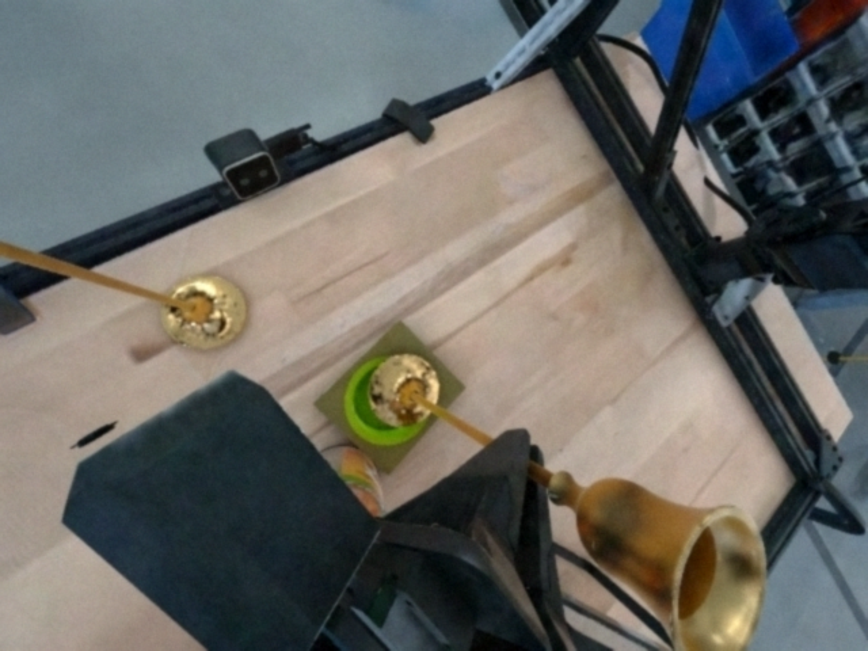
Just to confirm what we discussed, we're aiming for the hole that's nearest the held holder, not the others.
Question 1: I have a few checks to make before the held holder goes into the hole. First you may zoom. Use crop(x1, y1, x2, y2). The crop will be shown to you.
crop(270, 240, 610, 580)
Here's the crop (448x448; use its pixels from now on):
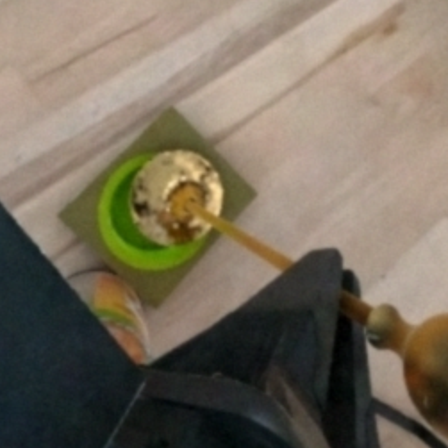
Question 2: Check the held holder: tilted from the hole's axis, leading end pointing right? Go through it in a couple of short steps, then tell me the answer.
Leading end at [176, 196]
50 mm back along its center line: [199, 211]
If it were straight, that would be at [190, 205]
The difference has a component of 8.9 px right
At about 1.63 px/mm, that's 8.9 / 1.63 = 5.5 mm
Its rear end leans asin(5.5 / 50) = 6° that way, so its leading end points left
=> no
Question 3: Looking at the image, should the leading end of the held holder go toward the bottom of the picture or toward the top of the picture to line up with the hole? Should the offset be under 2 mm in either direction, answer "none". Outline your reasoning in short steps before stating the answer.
Leading end at [176, 196], hole at [158, 210]
Gap along the axis ≈ 4.4 mm
Pushed straight in, it lands at [175, 196]
Its miss has a component of 13.5 px toward the top of the picture
Scale that way ≈ 1.41 px/mm
Offset = 13.5 / 1.41 = 9.6 mm
=> down
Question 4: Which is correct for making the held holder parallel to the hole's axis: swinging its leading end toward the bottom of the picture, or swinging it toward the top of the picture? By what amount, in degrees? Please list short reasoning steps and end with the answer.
Leading end at [176, 196]
50 mm back along its center line: [199, 211]
If it were straight, that would be at [190, 205]
The difference has a component of 5.8 px toward the bottom of the picture
At about 1.7 px/mm, that's 5.8 / 1.7 = 3.4 mm
Its rear end leans asin(3.4 / 50) = 4° that way, so its leading end points toward the top of the picture
=> down, 4°
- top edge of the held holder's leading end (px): [178, 149]
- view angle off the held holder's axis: 19°
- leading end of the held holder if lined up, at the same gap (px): [159, 211]
